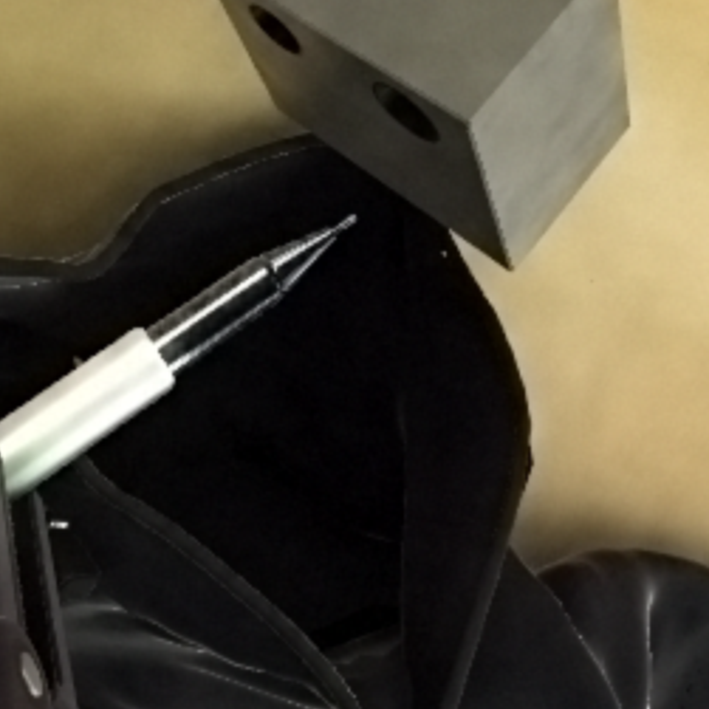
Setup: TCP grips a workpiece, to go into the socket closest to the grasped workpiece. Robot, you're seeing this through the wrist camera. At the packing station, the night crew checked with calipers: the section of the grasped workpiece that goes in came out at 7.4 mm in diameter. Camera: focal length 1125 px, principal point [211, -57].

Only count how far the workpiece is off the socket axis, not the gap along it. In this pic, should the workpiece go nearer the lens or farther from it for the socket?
Nearer
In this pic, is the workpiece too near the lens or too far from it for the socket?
Too far
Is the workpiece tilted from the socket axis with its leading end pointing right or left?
right
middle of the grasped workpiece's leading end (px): [354, 217]
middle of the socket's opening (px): [405, 112]
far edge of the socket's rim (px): [398, 121]
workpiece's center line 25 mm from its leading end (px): [214, 316]
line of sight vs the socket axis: 72.8 degrees
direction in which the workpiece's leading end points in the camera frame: [0.83, -0.51, 0.23]
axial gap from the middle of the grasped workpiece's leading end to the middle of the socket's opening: 15.6 mm
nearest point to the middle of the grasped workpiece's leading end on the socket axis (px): [336, 190]
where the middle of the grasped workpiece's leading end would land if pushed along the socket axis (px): [420, 140]
